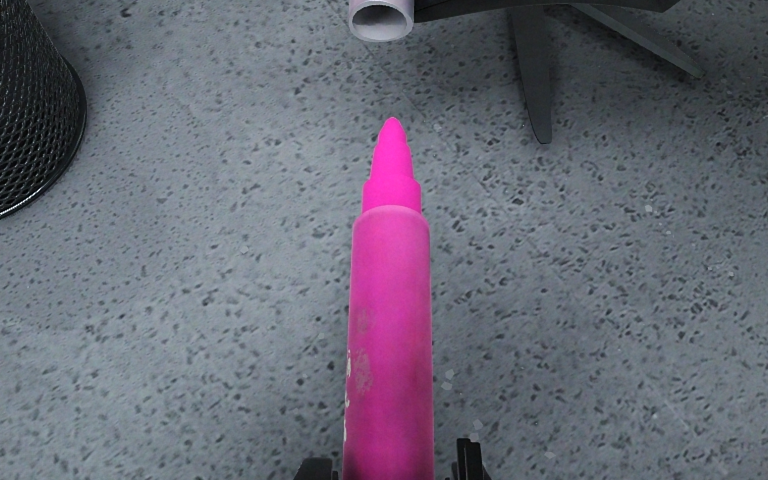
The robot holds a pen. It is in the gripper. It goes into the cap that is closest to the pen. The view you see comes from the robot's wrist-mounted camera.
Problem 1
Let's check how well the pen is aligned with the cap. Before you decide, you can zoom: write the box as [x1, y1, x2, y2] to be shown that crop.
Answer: [200, 0, 560, 360]
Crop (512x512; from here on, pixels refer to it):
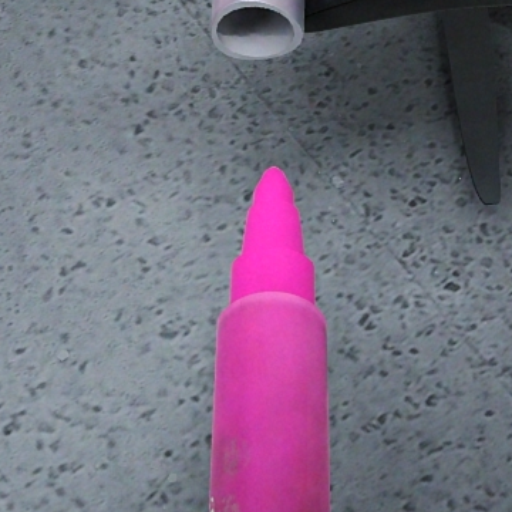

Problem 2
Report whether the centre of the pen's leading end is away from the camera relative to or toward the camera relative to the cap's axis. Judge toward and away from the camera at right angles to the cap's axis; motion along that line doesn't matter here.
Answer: Toward

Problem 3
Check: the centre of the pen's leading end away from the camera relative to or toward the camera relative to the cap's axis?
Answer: Toward

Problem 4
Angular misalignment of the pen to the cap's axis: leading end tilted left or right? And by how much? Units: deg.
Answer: 1.2 degrees left

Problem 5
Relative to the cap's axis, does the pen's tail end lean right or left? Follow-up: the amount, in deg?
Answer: 1.2 degrees right

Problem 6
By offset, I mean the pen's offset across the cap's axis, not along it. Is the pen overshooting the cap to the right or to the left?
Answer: right

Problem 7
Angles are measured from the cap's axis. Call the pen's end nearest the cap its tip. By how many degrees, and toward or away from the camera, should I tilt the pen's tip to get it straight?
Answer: 5.2 degrees, toward the camera.

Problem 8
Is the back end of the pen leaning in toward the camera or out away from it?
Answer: toward
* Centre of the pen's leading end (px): (273, 169)
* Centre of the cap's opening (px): (255, 32)
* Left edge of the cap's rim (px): (216, 30)
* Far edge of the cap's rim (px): (254, 56)
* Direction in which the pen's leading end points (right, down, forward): [0.01, -0.89, 0.46]
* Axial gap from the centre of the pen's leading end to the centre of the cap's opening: 28 mm
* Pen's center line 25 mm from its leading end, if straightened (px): (267, 326)
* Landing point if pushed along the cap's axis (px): (279, 12)
